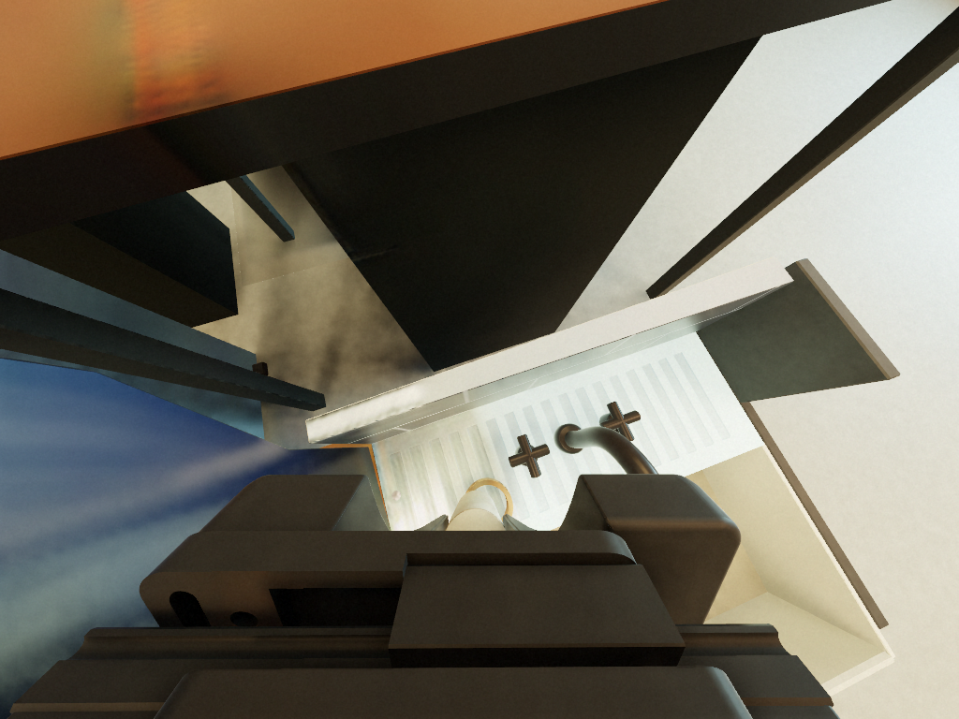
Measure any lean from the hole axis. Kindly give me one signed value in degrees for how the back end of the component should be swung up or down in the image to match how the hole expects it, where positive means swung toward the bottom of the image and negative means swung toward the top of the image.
+3°
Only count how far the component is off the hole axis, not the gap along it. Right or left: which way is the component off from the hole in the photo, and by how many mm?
Left, 9.6 mm
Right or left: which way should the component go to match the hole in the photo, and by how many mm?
Right, 9.6 mm
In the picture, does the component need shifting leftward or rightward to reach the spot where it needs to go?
It needs shifting rightward.
